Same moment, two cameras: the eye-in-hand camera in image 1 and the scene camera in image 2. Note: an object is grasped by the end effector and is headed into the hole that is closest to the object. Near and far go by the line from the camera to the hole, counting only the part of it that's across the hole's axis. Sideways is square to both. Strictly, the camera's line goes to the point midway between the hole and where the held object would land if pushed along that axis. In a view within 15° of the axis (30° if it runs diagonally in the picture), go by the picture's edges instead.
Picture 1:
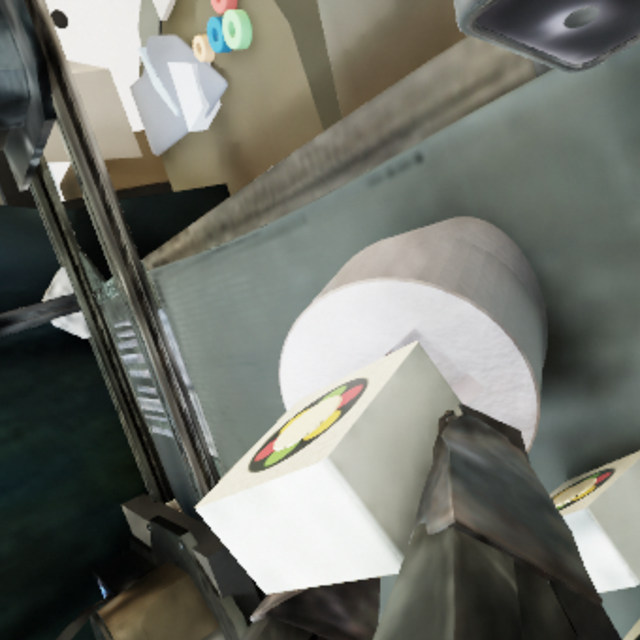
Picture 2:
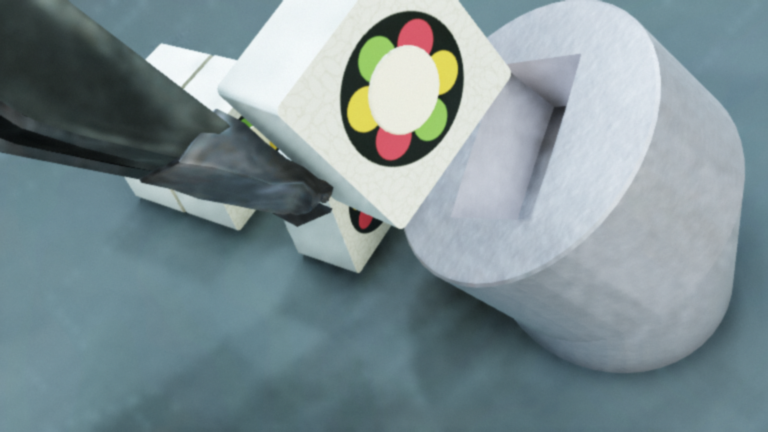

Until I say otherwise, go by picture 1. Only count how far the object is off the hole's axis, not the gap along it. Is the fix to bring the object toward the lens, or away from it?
Away from the lens, 20 mm.
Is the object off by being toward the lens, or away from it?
Toward the lens, 20 mm.
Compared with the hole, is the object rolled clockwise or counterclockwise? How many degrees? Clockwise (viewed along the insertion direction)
clockwise, 13°
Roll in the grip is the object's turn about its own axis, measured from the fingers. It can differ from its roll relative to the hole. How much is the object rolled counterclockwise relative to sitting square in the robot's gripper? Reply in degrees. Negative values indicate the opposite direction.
-11
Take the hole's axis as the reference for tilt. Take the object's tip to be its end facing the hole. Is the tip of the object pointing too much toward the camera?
Yes
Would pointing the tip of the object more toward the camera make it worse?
Yes
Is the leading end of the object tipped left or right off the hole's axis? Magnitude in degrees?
right, 9°
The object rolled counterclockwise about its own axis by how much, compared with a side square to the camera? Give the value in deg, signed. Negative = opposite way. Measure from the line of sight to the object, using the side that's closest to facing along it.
-23
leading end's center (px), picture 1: (382, 411)
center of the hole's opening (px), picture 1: (400, 402)
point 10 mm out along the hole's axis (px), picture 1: (392, 422)
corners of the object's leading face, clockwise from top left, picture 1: (299, 399), (420, 338), (481, 425), (352, 469)
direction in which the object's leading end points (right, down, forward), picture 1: [0.46, -0.47, 0.75]
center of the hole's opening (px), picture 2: (514, 137)
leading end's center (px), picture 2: (423, 139)
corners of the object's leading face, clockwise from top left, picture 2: (442, 58), (513, 73), (401, 232), (338, 203)
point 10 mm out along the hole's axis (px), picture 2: (487, 117)
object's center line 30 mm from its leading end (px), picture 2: (332, 41)
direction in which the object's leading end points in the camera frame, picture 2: [0.57, 0.53, 0.63]
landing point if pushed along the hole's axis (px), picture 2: (524, 208)
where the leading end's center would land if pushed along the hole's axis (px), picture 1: (414, 340)
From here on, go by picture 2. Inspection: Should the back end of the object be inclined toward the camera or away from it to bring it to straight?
The back end should be inclined 2° away from the camera.
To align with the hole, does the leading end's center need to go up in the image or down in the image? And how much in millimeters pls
up, 12 mm
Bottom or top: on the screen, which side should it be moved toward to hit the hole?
top
